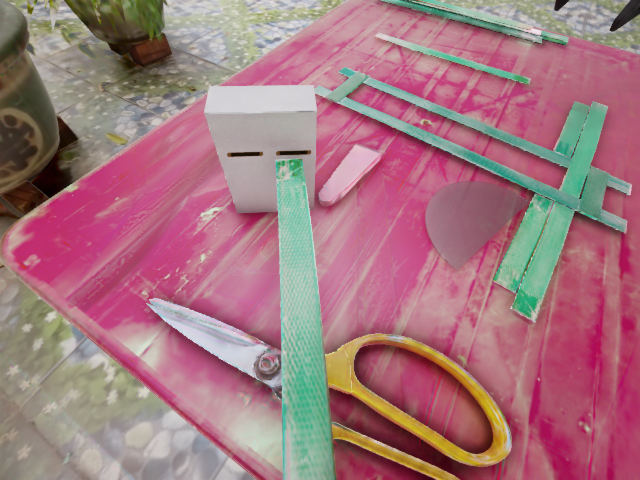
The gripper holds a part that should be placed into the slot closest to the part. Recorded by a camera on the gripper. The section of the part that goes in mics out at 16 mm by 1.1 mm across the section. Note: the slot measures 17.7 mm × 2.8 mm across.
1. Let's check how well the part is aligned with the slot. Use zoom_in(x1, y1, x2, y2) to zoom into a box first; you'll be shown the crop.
zoom_in(230, 130, 370, 270)
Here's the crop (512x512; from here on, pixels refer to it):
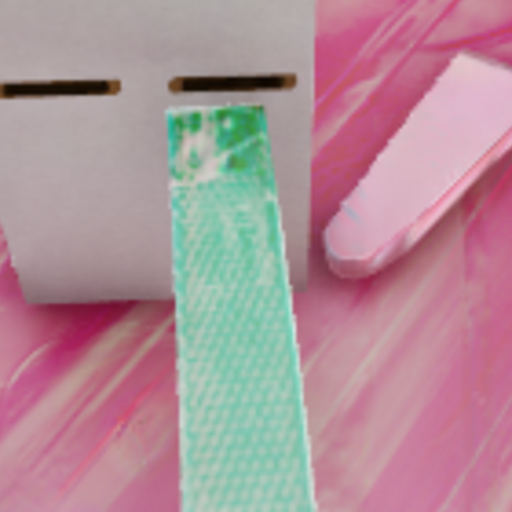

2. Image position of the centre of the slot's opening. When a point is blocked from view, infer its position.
[232, 83]

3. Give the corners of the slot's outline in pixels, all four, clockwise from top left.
[179, 78], [285, 75], [285, 88], [180, 91]

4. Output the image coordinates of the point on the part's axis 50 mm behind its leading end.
[228, 356]

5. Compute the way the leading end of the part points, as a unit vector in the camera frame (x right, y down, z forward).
[-0.09, -0.81, 0.59]

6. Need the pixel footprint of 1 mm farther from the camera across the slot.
4.7

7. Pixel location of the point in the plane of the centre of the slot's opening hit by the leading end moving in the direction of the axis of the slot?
[213, 55]

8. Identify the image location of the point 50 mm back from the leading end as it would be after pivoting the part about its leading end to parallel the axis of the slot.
[226, 370]

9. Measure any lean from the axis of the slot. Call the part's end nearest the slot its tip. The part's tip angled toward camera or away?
away

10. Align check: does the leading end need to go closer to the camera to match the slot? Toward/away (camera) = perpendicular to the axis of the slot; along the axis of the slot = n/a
no

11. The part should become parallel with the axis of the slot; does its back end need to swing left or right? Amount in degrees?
0 deg
